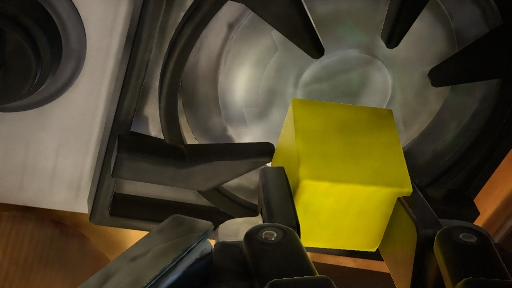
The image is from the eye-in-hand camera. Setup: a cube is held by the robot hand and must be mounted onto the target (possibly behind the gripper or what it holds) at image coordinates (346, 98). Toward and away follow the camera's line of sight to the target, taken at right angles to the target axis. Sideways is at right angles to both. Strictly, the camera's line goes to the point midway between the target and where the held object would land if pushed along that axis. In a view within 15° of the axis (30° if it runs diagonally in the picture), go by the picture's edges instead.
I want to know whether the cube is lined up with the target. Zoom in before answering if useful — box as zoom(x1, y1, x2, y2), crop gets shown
zoom(210, 20, 450, 260)
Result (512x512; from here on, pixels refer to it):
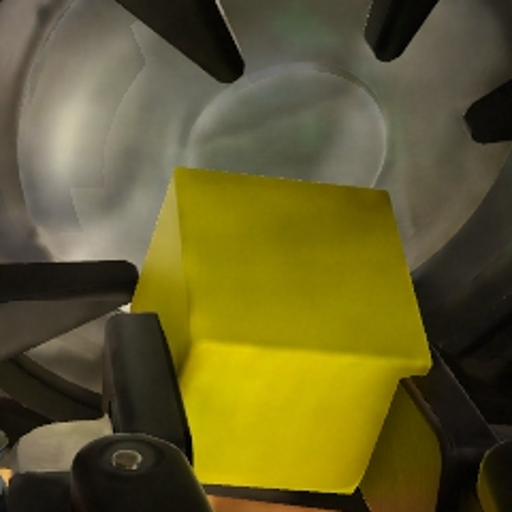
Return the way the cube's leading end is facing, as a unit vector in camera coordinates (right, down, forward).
[-0.03, -0.75, 0.66]
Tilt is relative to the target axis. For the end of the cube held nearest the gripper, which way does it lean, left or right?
left
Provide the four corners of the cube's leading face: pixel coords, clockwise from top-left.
(174, 163), (389, 187), (321, 325), (128, 307)
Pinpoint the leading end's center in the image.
(253, 250)
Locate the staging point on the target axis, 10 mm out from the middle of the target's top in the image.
(309, 206)
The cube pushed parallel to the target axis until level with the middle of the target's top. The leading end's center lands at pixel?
(226, 184)
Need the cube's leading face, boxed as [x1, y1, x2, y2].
[128, 163, 389, 325]
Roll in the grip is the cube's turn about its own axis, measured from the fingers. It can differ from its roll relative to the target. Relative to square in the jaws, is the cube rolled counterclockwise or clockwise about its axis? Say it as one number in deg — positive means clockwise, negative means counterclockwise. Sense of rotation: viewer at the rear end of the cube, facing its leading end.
7
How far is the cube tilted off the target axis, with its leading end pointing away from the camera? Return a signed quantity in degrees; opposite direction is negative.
-6
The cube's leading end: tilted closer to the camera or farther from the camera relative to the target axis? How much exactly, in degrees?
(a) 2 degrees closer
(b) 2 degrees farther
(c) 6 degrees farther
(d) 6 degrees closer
d
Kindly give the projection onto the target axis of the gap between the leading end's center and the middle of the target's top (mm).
16.0 mm
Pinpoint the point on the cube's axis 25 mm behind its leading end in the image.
(275, 398)
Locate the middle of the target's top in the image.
(290, 166)
